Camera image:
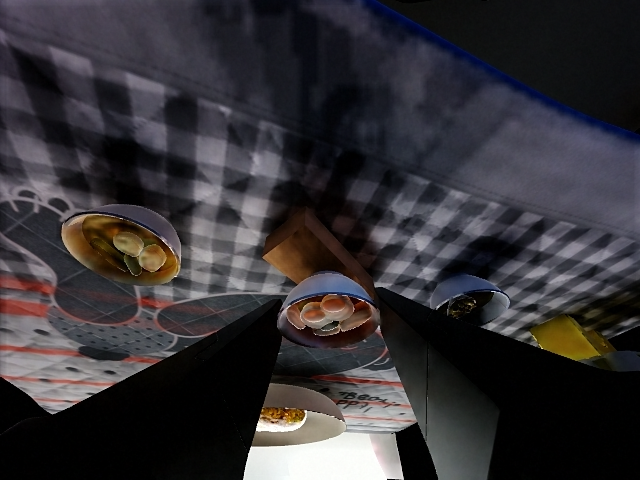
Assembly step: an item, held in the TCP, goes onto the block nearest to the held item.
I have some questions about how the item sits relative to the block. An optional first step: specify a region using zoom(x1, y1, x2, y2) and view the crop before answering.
zoom(240, 160, 420, 340)
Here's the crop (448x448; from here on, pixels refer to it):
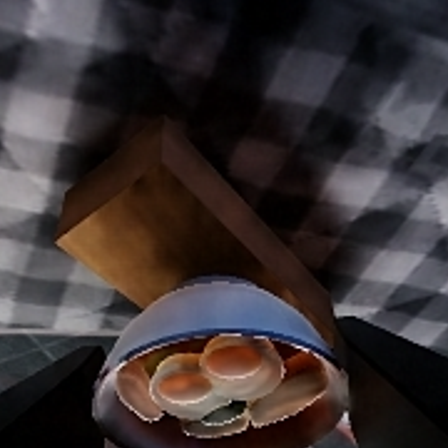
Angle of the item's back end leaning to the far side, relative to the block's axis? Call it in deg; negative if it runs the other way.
0
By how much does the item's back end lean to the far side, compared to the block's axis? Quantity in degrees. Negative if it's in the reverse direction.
0
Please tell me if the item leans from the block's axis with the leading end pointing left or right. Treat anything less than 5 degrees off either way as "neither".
neither
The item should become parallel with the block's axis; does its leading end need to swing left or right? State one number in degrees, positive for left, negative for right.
-1
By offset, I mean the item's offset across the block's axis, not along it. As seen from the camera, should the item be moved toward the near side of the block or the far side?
far
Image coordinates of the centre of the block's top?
(213, 298)
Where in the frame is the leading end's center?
(214, 313)
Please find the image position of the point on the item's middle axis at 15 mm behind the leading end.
(218, 383)
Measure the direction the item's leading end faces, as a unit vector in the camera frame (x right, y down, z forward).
[-0.03, -0.66, 0.75]
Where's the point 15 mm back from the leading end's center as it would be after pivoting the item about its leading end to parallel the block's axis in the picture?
(217, 383)
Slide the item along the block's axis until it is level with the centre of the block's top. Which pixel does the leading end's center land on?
(213, 288)
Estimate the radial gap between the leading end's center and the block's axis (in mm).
3
